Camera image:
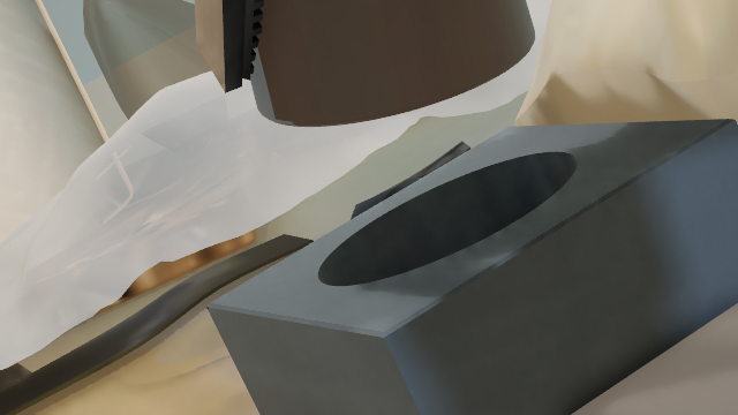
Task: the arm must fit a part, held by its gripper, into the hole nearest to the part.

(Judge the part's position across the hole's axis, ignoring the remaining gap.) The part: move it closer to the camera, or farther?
Farther
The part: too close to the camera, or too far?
Too close
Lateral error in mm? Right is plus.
3 mm
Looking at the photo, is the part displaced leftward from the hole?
No
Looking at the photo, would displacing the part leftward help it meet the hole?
Yes
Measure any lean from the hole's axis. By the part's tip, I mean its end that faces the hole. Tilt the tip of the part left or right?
Right
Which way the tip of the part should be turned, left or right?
It should be turned to the right.
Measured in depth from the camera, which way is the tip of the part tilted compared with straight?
Away from the camera
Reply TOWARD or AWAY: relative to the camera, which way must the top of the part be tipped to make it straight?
AWAY
